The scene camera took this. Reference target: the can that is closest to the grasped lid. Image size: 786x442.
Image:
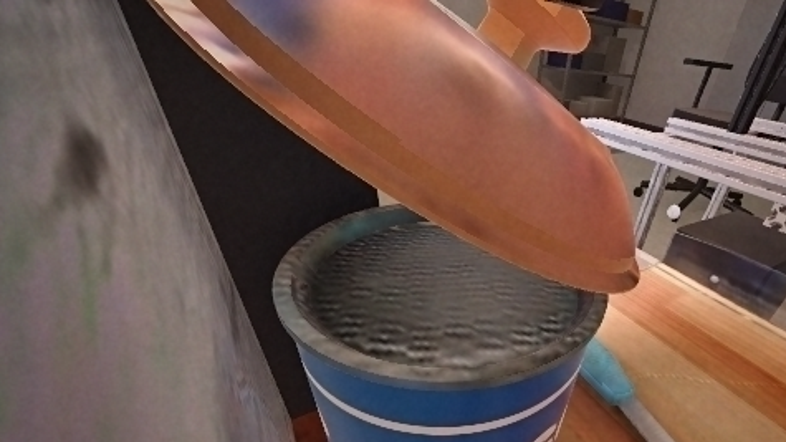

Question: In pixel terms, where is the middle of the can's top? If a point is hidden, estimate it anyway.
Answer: (452, 259)

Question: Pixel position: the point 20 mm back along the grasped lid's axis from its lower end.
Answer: (522, 14)

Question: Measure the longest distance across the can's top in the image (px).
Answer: 338 px

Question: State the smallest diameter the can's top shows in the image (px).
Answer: 179 px

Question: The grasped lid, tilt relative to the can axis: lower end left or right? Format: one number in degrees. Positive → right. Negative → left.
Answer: -28.3

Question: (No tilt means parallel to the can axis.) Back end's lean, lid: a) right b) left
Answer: a

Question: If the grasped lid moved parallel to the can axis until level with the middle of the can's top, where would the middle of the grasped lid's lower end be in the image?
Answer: (454, 250)

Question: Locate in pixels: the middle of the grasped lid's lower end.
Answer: (458, 130)

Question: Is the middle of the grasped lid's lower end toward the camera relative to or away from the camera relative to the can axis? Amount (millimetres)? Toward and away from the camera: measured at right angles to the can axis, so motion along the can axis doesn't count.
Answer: away, 4.2 mm

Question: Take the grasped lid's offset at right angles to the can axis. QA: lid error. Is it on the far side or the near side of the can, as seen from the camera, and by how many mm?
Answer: Far side, 4.2 mm
